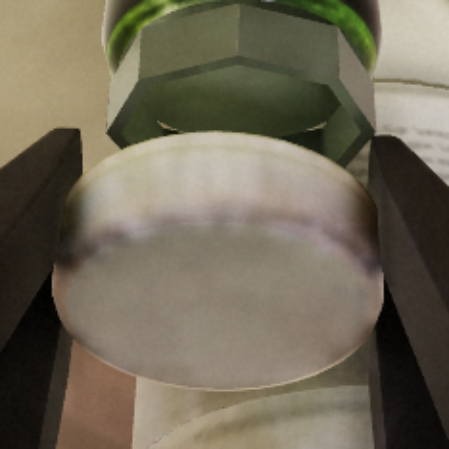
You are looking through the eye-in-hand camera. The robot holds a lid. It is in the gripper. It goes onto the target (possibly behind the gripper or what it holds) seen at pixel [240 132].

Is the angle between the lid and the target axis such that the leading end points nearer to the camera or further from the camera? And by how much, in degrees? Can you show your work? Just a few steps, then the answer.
Leading end at (220, 231)
10 mm back along its center line: (216, 318)
If it were straight, that would be at (218, 324)
The difference has a component of 5.3 px nearer to the camera
At about 4.51 px/mm, that's 5.3 / 4.51 = 1.2 mm
Its back end leans asin(1.2 / 10) = 7° that way, so its leading end points further from the camera
=> Further, 7°
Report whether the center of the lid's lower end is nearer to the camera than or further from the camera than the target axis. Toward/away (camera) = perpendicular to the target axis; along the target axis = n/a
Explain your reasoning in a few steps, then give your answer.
Leading end at (220, 231), target at (240, 132)
Gap along the axis ≈ 8.1 mm
Pushed straight on, it lands at (221, 161)
Its miss has a component of 28.9 px further from the camera
Scale that way ≈ 5.08 px/mm
Offset = 28.9 / 5.08 = 5.7 mm
=> Further
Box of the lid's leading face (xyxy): [60, 128, 381, 319]
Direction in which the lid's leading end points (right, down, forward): [0.01, -0.68, 0.73]
